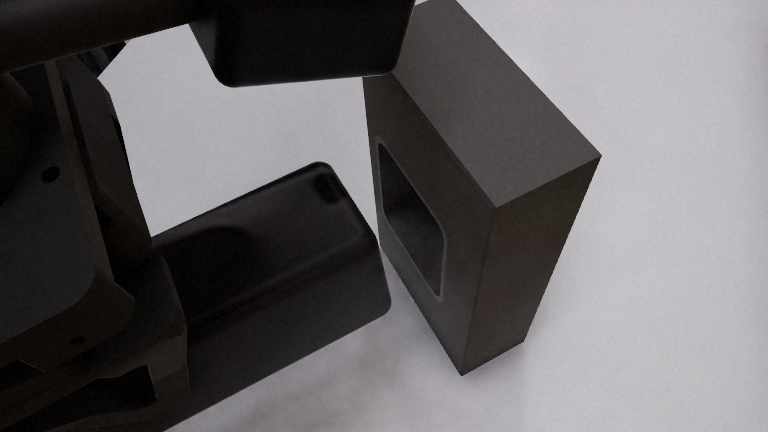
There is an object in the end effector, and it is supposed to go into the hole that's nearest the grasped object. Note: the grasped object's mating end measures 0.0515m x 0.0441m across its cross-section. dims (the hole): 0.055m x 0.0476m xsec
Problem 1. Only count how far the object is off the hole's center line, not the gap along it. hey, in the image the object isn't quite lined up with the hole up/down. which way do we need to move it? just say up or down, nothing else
down
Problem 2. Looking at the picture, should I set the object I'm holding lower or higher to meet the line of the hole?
lower
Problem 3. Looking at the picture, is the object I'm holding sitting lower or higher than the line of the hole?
higher
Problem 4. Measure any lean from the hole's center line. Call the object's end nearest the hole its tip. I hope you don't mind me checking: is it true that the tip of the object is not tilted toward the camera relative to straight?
No
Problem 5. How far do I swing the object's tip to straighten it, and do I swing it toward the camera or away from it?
2°, away from the camera
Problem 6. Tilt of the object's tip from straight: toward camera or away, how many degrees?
Toward, 2°
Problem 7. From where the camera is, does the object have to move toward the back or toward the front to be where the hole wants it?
back
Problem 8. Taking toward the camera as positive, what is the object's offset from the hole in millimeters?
12 mm
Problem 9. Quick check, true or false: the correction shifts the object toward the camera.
False
